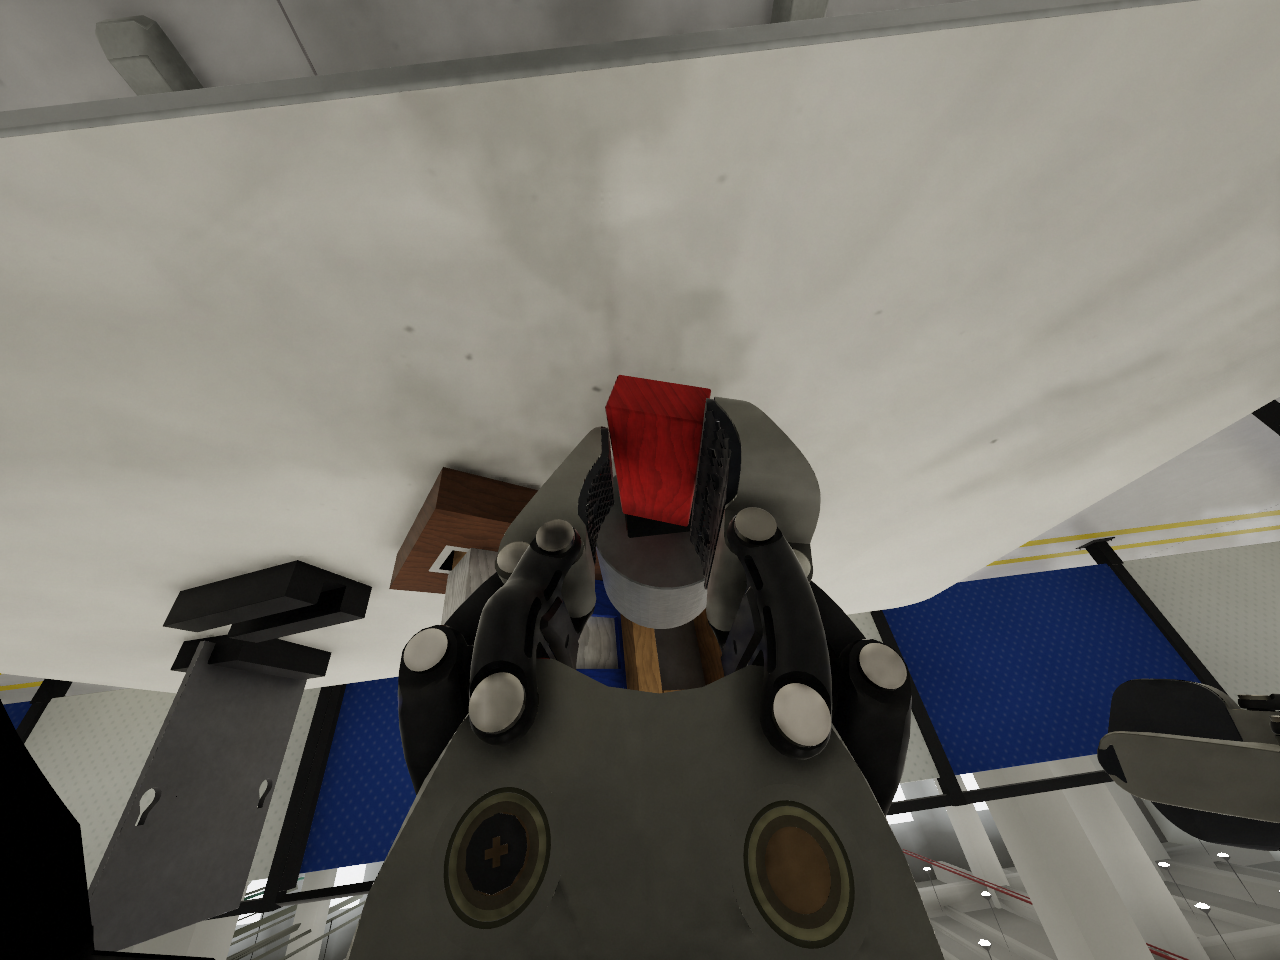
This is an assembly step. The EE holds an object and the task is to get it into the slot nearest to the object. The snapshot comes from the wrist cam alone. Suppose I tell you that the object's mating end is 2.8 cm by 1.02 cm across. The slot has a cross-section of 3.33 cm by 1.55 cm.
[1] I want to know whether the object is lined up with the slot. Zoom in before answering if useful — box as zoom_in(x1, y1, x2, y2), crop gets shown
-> zoom_in(550, 380, 770, 600)
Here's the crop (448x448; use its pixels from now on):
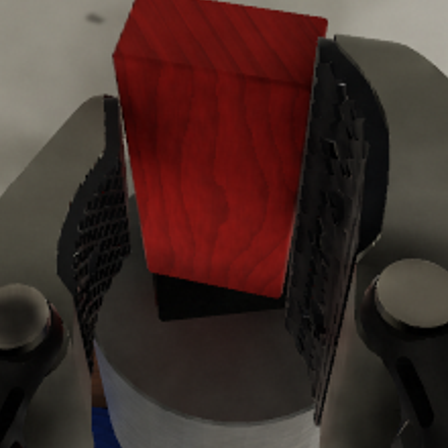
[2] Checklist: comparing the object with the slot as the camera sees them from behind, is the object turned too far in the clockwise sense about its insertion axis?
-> Yes
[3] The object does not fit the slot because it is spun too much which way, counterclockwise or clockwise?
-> clockwise
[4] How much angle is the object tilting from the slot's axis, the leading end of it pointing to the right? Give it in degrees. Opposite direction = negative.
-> 1
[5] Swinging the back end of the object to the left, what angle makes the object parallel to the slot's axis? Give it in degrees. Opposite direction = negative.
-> -1
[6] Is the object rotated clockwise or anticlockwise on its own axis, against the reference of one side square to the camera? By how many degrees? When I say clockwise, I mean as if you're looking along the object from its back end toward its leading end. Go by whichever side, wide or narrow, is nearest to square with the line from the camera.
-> 11° clockwise
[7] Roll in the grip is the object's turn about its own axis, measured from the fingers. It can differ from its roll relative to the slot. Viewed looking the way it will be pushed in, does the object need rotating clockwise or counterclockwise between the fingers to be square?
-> counterclockwise
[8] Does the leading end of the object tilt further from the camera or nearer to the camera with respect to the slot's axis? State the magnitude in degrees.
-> 1° nearer
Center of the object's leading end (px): (215, 276)
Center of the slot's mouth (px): (233, 279)
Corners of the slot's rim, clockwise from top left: (150, 255), (304, 239), (320, 304), (157, 322)
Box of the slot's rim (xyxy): [150, 239, 320, 322]
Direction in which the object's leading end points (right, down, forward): [0.02, 0.56, 0.83]
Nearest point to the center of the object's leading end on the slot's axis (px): (234, 275)
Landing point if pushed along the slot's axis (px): (215, 280)
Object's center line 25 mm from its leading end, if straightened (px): (219, 209)
